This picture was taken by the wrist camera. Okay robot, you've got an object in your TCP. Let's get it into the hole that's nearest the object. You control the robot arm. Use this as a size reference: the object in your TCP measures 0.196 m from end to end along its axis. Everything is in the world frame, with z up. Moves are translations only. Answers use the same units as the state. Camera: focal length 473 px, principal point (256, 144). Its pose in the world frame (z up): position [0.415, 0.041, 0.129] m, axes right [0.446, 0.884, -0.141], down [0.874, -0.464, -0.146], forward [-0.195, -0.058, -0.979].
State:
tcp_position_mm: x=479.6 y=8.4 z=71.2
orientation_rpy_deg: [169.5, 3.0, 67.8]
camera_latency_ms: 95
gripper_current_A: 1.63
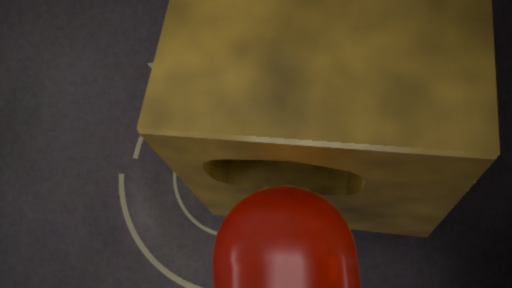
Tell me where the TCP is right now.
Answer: x=479.6 y=8.4 z=71.2
